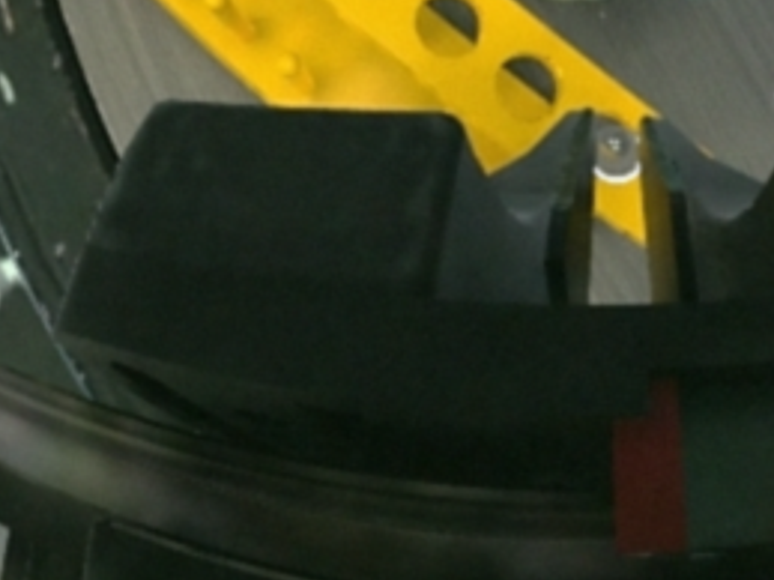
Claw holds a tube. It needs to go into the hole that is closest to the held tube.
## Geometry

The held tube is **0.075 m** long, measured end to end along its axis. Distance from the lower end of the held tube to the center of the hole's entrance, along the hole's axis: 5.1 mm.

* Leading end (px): (614,143)
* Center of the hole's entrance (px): (607,145)
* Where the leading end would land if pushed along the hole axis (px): (608,144)
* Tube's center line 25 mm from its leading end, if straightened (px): (645,141)

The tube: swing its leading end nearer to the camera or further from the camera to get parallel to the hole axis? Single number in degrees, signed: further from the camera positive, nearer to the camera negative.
-21

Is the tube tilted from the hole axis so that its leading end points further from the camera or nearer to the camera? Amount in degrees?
21° further

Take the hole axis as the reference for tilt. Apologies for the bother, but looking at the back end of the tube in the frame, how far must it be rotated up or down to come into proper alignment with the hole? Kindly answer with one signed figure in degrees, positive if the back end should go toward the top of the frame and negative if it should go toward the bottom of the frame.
+2°

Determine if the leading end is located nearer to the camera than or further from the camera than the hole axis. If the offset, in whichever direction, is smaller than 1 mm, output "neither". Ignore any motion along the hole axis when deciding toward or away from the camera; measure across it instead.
neither
